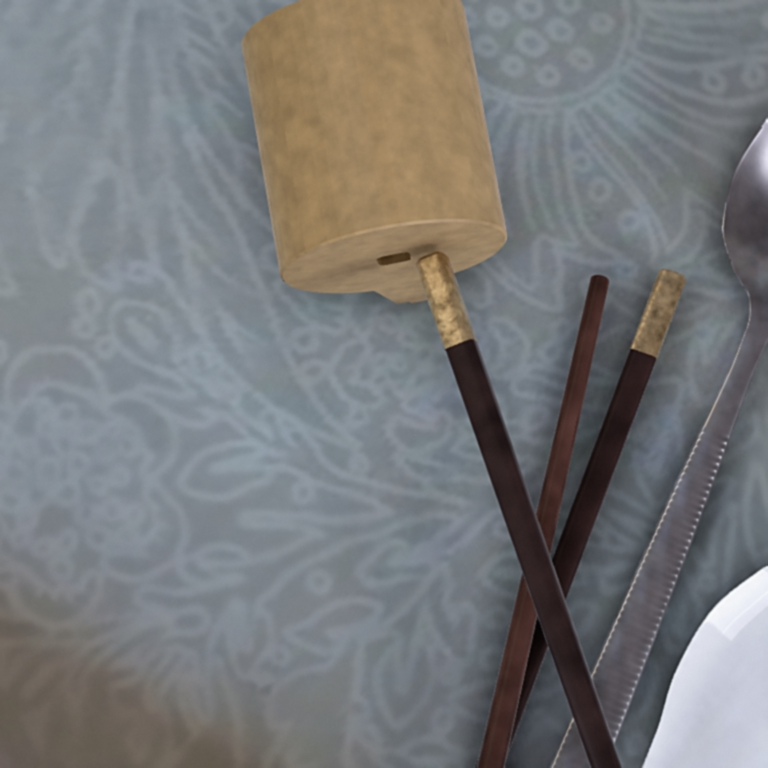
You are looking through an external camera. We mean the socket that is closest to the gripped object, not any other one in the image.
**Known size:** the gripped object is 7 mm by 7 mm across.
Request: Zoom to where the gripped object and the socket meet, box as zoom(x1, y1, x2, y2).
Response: zoom(360, 210, 540, 390)
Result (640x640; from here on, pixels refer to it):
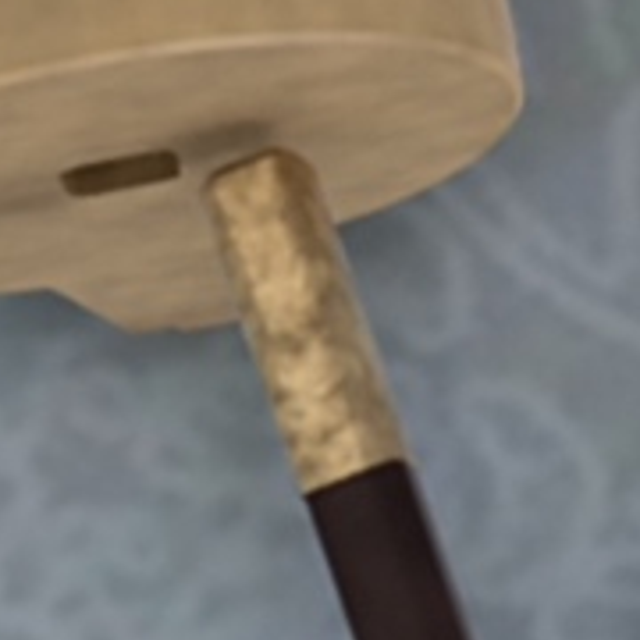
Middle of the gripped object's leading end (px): [251, 167]
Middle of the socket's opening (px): [121, 173]
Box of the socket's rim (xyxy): [54, 147, 188, 200]
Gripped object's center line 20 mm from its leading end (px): [350, 456]
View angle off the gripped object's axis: 74°
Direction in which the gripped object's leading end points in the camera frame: [-0.31, -0.92, 0.24]
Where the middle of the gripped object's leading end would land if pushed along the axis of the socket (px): [244, 129]
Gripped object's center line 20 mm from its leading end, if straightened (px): [306, 469]
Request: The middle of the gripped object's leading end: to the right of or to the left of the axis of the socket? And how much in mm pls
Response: 8.2 mm right
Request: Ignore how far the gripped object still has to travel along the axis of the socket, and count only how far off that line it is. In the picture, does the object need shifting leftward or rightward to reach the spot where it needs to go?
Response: It needs shifting leftward.
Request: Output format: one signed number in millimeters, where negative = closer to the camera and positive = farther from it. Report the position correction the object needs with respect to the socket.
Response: 5.1
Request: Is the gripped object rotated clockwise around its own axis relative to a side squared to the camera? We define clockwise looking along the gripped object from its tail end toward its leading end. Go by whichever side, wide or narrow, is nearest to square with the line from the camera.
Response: No
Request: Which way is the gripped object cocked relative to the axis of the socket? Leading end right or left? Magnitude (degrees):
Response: 8° left
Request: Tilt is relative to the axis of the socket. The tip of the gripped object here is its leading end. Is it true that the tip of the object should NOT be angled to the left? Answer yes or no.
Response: yes
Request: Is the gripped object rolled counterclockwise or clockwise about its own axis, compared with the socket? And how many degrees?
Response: 8° counterclockwise
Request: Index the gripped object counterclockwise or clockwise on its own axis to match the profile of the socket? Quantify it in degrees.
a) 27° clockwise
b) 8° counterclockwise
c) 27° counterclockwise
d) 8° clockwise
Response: d
